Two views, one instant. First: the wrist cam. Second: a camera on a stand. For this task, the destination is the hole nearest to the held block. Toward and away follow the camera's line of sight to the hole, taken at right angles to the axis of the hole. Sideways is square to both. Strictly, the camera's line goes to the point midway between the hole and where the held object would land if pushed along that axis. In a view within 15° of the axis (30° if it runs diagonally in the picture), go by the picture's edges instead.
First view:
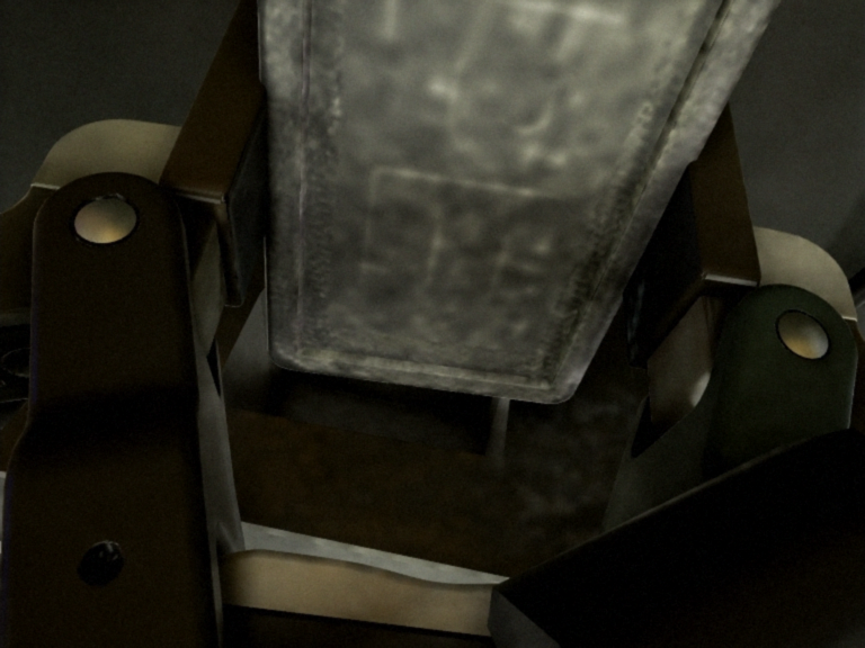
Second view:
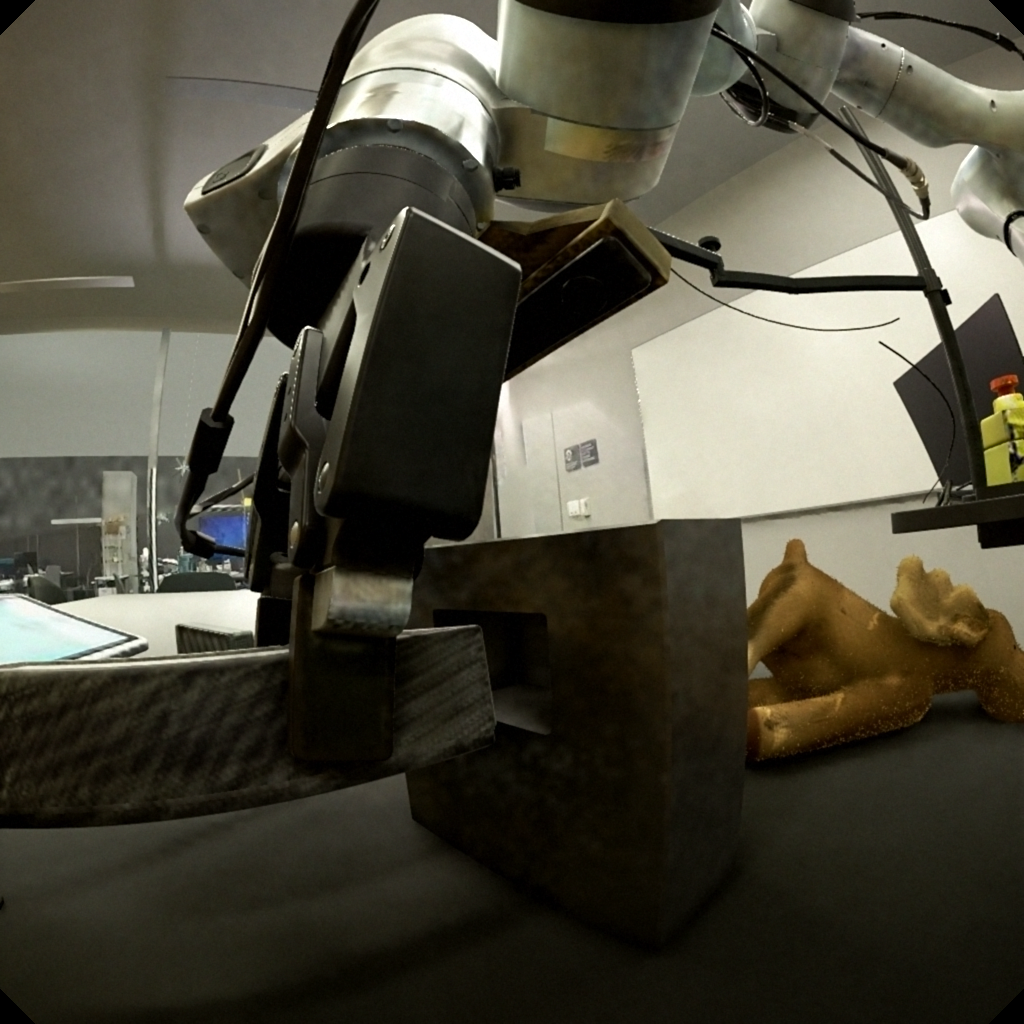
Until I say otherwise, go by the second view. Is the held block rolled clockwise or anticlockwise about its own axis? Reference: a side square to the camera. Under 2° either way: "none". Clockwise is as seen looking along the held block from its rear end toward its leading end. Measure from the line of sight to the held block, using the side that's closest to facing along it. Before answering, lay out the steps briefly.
Across its leading end, its midline runs from (437, 626) to (453, 728)
Square to the camera, that would run from (433, 627) to (458, 728)
So it's rolled about 10° clockwise
=> Clockwise
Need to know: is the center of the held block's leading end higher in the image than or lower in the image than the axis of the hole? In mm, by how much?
0.9 mm lower
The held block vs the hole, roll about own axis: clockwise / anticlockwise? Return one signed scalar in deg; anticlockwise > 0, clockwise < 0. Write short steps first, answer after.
Across its leading end, its midline runs from (437, 626) to (453, 728)
Matched to the hole, that would run from (440, 626) to (450, 727)
So it's rolled about 6° anticlockwise
=> 6
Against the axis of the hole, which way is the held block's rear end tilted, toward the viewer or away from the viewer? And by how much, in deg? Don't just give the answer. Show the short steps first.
If it were straight, the held block would be seen about 58° from end-on
It's seen about 61° from end-on
Its rear end leans 61 - 58 = 3° away from the viewer, so its leading end points toward the viewer
=> 3° away
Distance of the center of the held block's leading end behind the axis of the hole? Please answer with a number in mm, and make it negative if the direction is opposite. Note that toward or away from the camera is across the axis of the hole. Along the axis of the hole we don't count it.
8.9
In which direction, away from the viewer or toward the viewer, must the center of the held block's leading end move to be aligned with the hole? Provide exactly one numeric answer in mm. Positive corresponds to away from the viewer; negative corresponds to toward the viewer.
-8.9
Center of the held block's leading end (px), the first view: (426, 322)
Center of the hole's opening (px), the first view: (374, 359)
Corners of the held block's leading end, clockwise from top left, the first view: (307, 244), (551, 283), (562, 412), (272, 370)
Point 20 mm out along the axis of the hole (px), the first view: (379, 282)
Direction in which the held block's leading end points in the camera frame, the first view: [-0.16, 0.66, 0.73]
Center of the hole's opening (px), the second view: (485, 665)
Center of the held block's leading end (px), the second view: (445, 678)
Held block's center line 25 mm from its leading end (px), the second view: (367, 694)
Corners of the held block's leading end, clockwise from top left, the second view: (402, 628), (485, 624), (503, 740), (416, 717)
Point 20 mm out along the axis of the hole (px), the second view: (427, 679)
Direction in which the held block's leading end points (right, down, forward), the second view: [0.77, 0.00, 0.64]
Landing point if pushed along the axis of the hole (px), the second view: (469, 672)
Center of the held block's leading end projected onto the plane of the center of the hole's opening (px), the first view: (421, 354)
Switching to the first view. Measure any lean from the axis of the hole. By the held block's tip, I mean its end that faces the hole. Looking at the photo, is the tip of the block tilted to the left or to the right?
To the left.
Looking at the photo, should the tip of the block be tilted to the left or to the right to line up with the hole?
To the right.
